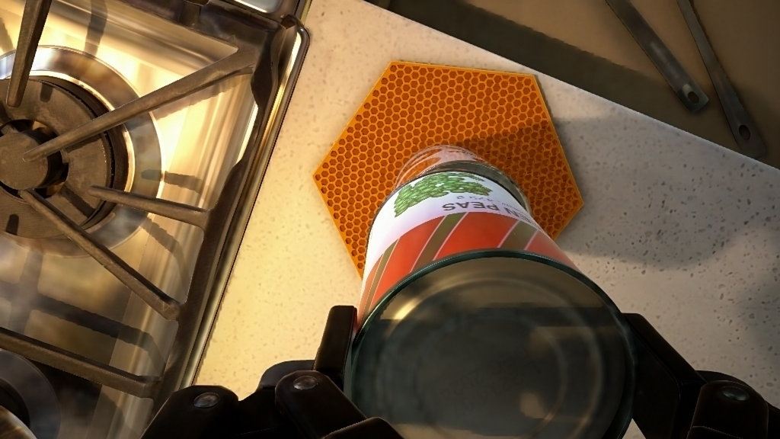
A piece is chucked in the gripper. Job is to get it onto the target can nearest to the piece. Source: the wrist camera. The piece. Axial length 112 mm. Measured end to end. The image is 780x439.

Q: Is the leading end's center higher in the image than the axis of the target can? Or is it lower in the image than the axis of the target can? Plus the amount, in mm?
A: 0 mm
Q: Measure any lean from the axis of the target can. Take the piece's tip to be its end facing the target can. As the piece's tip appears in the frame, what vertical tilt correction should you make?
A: Tip tilted down
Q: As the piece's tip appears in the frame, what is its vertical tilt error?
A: Tip tilted up
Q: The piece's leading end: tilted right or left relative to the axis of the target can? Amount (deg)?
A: 0°
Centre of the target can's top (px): [462, 232]
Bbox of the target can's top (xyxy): [390, 160, 533, 300]
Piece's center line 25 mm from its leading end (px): [455, 270]
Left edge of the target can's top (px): [389, 231]
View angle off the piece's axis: 19°
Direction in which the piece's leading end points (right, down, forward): [0.01, -0.26, 0.96]
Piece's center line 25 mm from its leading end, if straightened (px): [455, 266]
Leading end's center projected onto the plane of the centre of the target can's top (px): [443, 232]
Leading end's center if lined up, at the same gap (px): [471, 250]
